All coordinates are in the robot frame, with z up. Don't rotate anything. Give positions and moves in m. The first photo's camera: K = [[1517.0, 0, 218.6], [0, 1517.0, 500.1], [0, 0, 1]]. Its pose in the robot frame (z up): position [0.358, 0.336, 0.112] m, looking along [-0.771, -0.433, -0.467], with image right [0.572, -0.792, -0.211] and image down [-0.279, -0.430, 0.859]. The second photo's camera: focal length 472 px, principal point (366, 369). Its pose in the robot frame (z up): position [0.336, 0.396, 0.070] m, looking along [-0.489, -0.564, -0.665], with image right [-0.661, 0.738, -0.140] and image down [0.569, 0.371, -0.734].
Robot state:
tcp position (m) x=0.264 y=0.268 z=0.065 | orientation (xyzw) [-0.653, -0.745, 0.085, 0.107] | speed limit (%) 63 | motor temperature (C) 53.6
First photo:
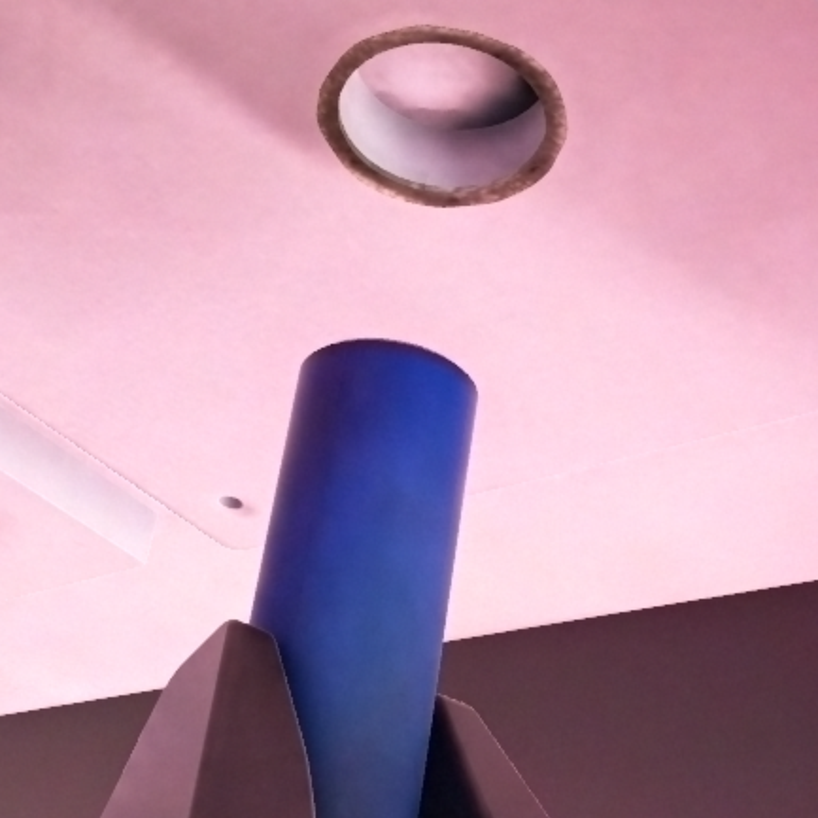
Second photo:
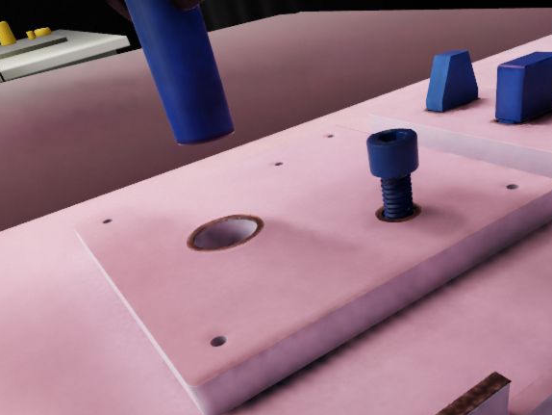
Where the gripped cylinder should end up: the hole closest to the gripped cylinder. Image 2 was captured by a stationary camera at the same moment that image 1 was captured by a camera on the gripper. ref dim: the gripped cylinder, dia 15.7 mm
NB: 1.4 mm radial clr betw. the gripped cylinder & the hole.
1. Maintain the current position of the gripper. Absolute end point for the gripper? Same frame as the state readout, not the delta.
x=0.264 y=0.268 z=0.065
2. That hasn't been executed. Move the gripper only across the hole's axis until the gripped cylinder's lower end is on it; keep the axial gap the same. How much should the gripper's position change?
x=0.007 y=0.005 z=0.000
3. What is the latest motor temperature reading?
53.6 C
